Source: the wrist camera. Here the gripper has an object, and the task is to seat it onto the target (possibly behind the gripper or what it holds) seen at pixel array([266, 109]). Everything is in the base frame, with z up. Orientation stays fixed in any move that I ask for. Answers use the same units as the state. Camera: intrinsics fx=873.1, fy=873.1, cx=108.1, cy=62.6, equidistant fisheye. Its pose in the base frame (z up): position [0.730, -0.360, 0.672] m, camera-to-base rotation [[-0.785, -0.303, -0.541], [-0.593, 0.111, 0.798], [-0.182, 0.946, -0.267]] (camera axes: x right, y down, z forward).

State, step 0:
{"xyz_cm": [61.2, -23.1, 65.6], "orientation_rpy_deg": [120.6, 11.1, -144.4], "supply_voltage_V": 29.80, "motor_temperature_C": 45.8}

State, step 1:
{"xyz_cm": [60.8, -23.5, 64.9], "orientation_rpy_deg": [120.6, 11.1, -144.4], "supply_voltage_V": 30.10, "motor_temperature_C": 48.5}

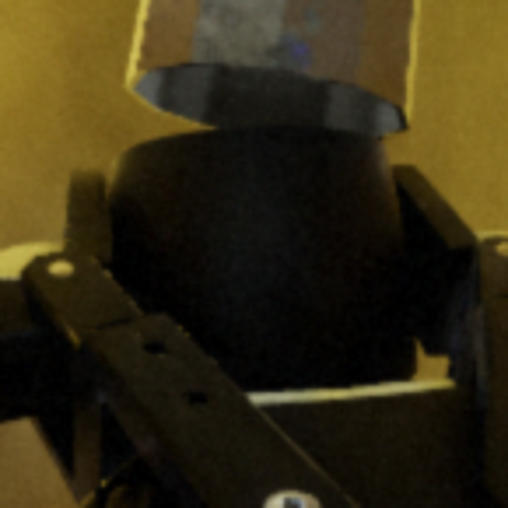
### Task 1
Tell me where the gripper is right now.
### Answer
[60.8, -23.5, 64.9]
